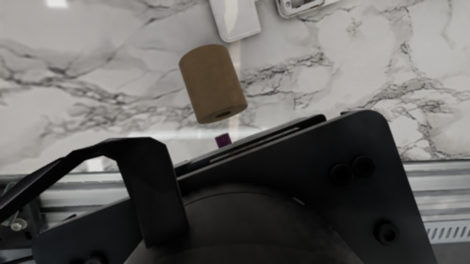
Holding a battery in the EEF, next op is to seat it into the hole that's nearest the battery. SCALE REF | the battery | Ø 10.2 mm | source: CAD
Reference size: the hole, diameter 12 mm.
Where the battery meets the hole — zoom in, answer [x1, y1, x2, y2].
[160, 80, 260, 180]
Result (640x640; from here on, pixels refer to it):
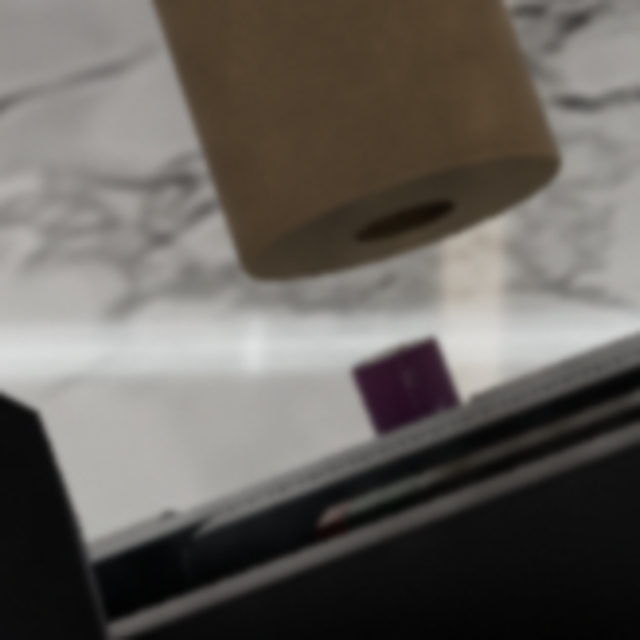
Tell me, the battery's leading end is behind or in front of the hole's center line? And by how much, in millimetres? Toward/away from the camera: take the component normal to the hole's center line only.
1.8 mm in front
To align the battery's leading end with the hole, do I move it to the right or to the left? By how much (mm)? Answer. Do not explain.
6.0 mm right
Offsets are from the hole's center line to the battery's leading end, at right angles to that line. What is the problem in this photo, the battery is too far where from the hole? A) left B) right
A
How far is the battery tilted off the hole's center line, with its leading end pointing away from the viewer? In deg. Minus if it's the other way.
-11
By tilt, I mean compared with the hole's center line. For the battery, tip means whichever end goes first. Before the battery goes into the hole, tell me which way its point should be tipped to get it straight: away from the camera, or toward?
Away
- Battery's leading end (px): x=391, y=348
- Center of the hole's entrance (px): x=404, y=221
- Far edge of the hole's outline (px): x=407, y=231
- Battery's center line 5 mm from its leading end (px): x=407, y=390
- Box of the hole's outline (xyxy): [354, 201, 455, 241]
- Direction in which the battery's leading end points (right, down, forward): [-0.36, -0.93, -0.08]
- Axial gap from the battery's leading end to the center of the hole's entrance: 13.3 mm
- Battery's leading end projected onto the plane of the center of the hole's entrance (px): x=352, y=236
